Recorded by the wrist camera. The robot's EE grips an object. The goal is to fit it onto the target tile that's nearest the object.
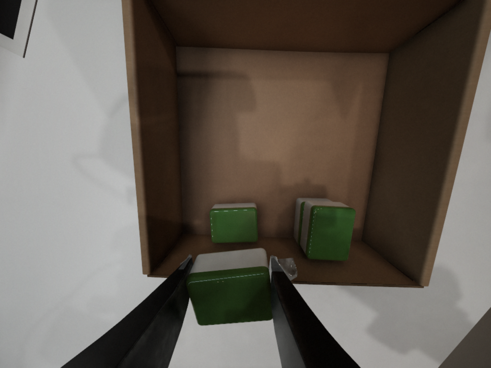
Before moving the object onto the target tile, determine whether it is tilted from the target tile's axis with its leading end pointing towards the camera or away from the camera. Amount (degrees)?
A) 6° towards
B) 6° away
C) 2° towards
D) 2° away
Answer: A
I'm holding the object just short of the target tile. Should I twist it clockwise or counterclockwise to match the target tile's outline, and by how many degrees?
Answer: Clockwise, 6 degrees.
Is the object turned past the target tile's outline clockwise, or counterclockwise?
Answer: counterclockwise
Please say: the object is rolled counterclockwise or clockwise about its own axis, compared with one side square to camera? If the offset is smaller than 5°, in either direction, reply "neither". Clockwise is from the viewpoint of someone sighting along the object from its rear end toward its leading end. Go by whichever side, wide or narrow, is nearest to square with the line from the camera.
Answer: Counterclockwise
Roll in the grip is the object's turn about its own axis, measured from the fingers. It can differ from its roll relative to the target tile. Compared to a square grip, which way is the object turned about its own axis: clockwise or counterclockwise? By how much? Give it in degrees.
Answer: Counterclockwise, 7°
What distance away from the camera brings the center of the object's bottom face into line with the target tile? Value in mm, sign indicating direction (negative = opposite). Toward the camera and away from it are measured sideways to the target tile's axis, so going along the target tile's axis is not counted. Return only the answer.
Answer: -9.3
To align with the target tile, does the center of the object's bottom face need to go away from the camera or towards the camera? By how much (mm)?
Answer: Towards, 9.3 mm
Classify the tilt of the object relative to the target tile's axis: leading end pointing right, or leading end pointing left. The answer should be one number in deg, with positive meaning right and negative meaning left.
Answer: -1
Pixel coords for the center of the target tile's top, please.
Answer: (233, 226)
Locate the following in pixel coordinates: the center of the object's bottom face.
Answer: (234, 270)
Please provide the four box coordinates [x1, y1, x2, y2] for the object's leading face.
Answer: [196, 245, 269, 292]
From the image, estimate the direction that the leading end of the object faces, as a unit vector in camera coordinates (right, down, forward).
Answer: [0.02, -0.28, 0.96]
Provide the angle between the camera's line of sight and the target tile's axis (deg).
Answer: 25°
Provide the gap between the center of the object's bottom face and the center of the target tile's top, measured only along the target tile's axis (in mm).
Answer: 45.2 mm
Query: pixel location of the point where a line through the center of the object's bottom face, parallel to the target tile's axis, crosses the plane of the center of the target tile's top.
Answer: (238, 237)
